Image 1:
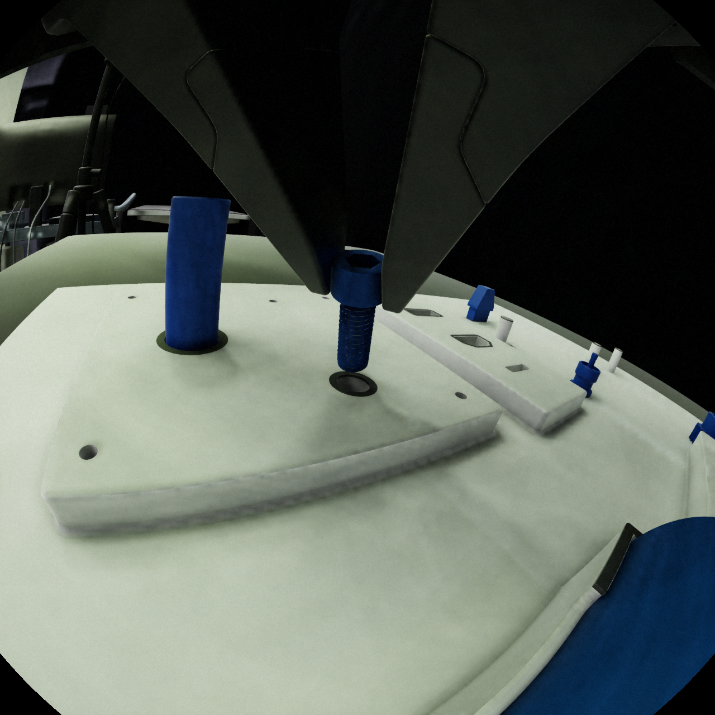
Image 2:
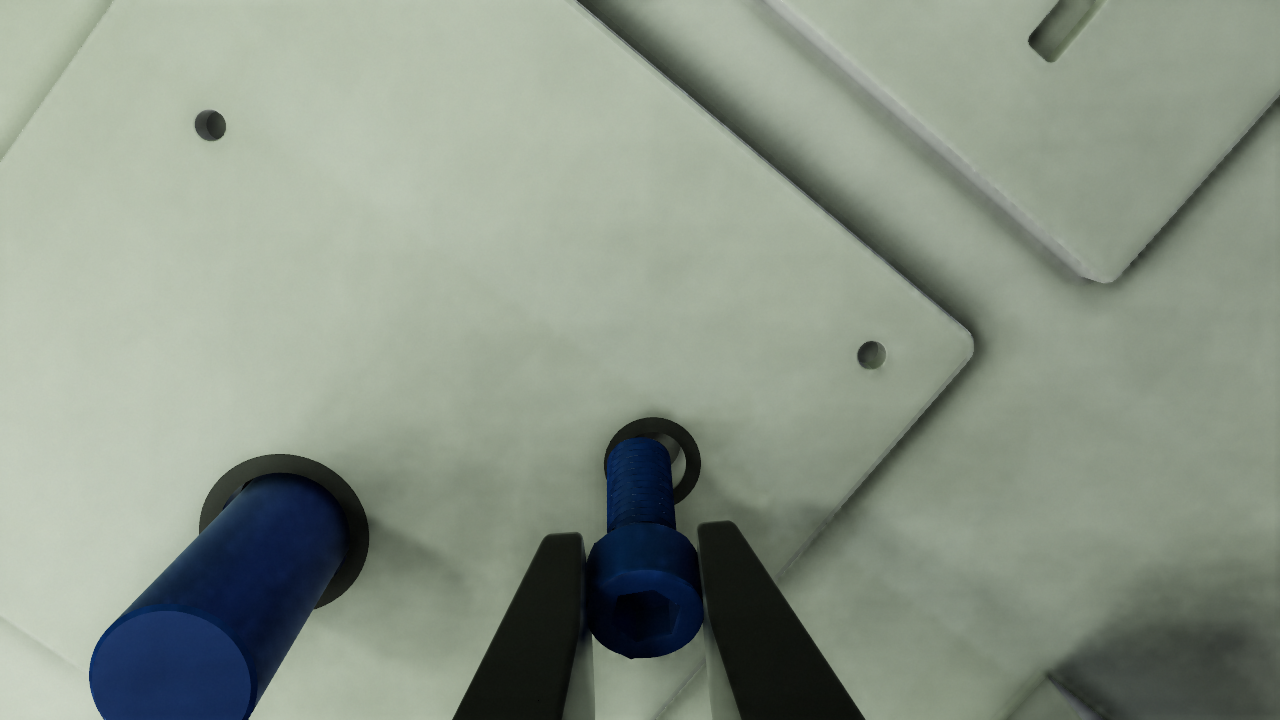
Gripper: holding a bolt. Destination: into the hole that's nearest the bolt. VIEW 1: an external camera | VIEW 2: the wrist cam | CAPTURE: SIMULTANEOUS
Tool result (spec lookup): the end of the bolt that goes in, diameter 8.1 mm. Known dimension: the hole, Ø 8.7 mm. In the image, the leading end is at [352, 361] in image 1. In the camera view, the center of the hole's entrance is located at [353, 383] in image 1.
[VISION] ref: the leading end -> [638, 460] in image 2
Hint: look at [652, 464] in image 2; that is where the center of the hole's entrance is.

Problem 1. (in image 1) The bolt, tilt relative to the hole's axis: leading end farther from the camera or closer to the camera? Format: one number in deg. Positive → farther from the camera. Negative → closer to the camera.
17.6
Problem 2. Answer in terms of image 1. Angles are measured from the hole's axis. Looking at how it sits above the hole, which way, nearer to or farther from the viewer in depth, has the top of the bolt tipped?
Toward the viewer
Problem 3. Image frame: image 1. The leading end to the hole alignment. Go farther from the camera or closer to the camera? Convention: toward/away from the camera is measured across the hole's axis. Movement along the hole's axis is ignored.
closer
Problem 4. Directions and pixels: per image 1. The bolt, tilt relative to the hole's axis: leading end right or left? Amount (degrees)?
right, 5.1°
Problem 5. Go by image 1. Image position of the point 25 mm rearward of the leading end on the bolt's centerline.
[360, 274]
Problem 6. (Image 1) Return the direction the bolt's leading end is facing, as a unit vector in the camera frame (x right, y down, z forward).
[-0.08, 0.75, 0.66]
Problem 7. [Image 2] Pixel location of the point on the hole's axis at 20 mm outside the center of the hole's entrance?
[660, 515]
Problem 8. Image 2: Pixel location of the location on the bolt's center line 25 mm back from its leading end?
[644, 594]
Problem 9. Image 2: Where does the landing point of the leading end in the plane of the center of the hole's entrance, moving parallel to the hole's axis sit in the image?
[637, 450]
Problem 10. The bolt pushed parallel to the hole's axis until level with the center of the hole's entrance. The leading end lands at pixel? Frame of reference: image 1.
[349, 377]
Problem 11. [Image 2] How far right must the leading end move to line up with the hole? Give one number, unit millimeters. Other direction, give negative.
1.7
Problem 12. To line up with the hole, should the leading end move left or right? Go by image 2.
right
